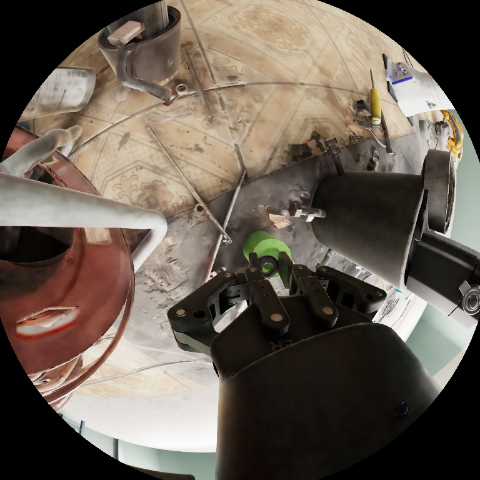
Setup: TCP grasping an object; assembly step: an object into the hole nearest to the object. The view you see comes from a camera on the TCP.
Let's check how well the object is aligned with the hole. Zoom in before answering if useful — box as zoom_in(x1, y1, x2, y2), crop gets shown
zoom_in(220, 220, 320, 320)
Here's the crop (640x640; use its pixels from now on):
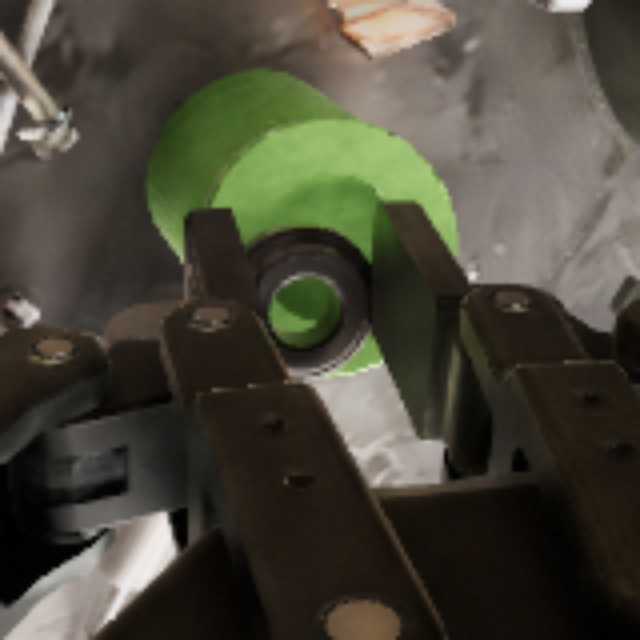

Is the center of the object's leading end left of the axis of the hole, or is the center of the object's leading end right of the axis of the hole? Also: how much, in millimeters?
left, 8 mm

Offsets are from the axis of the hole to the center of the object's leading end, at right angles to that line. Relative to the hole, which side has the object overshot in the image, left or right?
Left

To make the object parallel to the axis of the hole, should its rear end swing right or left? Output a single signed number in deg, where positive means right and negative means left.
-3

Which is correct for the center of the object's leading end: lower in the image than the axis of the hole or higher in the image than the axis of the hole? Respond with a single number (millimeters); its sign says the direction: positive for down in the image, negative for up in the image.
6

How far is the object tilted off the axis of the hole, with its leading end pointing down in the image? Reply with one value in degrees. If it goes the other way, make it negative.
-4
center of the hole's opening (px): (331, 249)
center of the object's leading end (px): (295, 298)
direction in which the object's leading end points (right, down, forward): [-0.02, -0.07, 1.00]
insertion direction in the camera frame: [0.02, -0.01, 1.00]

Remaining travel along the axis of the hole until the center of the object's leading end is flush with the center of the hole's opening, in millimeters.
Unclear from nearly end-on: probably 0 to 18 mm. A look from the side would help.
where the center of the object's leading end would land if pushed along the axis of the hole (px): (285, 285)
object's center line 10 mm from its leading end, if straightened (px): (303, 308)
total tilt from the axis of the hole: 5°
